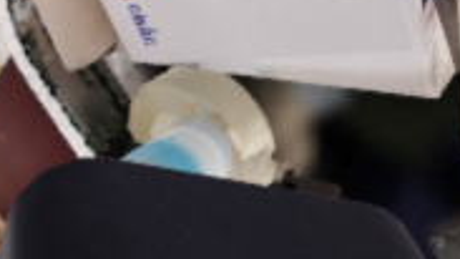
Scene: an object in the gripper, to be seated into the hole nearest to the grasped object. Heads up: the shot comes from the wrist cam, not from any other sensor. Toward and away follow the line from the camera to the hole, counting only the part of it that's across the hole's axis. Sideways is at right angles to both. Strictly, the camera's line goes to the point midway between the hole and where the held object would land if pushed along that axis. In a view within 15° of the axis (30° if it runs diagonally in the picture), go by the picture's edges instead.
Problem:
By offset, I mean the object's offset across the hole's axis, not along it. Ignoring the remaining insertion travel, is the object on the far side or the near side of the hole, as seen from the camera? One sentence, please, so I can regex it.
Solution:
It is on the near side.
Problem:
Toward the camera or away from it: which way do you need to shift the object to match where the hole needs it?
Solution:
Away
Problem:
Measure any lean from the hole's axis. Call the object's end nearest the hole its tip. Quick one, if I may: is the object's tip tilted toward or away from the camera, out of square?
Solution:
Away
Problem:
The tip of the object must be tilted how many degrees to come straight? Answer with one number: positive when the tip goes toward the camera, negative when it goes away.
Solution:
+18°
